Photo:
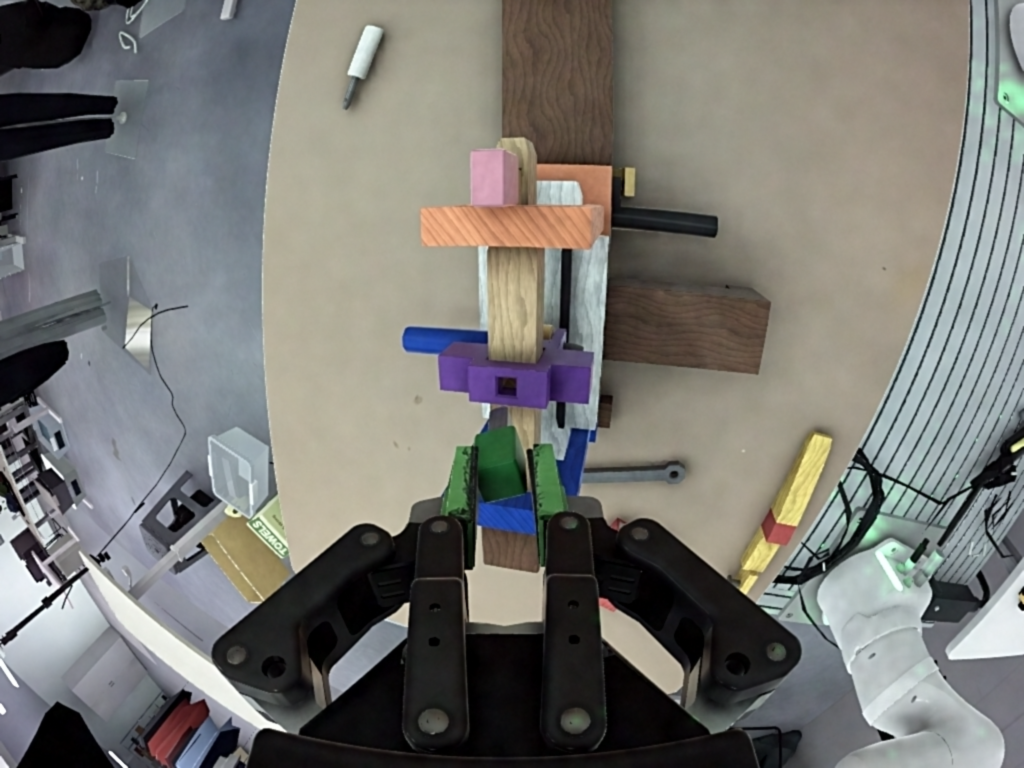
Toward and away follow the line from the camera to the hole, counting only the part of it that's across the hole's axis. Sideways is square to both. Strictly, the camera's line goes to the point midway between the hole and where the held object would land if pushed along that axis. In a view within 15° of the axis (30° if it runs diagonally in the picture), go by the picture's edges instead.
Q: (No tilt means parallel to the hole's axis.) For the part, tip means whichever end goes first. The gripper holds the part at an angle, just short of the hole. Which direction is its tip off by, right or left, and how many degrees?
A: Left, 12.2 degrees
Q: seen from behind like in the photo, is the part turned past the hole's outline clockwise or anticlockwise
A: anticlockwise
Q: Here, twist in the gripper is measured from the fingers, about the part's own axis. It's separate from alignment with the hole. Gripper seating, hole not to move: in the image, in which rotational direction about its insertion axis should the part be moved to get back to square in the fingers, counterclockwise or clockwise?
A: Clockwise
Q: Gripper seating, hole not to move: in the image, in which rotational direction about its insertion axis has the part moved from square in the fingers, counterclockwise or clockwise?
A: Counterclockwise
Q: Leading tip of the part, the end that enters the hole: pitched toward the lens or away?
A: Away
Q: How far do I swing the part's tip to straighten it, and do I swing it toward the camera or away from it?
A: 6.9°, toward the camera
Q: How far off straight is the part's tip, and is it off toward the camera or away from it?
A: 6.9°, away from the camera
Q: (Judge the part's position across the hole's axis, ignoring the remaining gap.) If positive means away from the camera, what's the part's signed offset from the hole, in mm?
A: +6.8 mm
